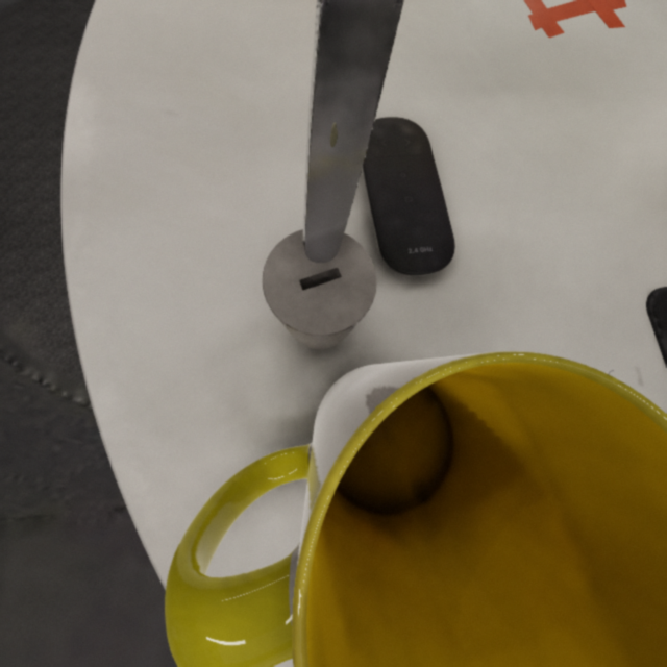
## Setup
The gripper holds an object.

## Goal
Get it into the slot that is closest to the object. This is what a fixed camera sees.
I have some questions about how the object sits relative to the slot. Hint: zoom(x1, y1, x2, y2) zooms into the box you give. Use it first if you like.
zoom(110, 0, 500, 390)
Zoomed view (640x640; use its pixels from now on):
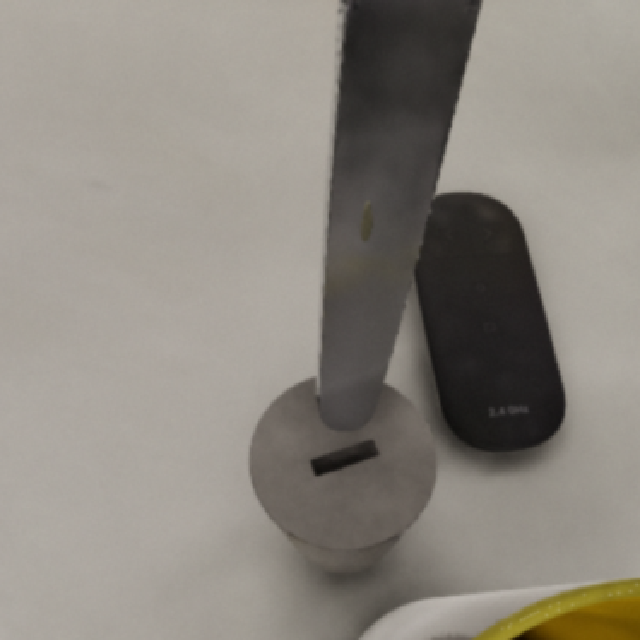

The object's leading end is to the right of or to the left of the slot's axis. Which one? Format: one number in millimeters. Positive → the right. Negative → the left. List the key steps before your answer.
Lower end at [343, 427], slot at [344, 457]
Gap along the axis ≈ 3.7 mm
Pushed straight in, it lands at [343, 434]
Its miss has a component of 2.1 px to the left
Scale that way ≈ 4.35 px/mm
Offset = 2.1 / 4.35 = 0.5 mm
Final answer: -0.5

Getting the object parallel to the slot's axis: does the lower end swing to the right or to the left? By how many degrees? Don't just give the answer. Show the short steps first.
Lower end at [343, 427]
30 mm back along its center line: [368, 258]
If it were straight, that would be at [343, 318]
The difference has a component of 26.5 px to the right
At about 6.84 px/mm, that's 26.5 / 6.84 = 3.9 mm
Its tail end leans asin(3.9 / 30) = 7° that way, so its lower end points to the left
Final answer: right, 7 deg

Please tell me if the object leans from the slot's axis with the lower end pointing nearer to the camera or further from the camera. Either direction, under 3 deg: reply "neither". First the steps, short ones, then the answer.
If it were straight, the object would be seen about 28° from end-on
It's seen about 57° from end-on
Its tail end leans 57 - 28 = 29° further from the camera, so its lower end points nearer to the camera
Final answer: nearer

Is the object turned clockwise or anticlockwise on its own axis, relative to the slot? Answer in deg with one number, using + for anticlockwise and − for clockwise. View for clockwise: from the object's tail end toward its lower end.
-9

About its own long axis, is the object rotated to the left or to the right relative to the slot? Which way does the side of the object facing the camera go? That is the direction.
left

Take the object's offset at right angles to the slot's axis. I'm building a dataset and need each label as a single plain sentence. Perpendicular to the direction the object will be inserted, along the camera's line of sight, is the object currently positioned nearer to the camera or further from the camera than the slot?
It is positioned further from the camera.

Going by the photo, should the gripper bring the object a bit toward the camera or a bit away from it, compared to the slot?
A bit toward the camera, 5.5 mm.
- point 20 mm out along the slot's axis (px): [345, 410]
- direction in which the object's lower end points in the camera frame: [-0.18, 0.61, 0.77]
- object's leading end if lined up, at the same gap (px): [345, 450]
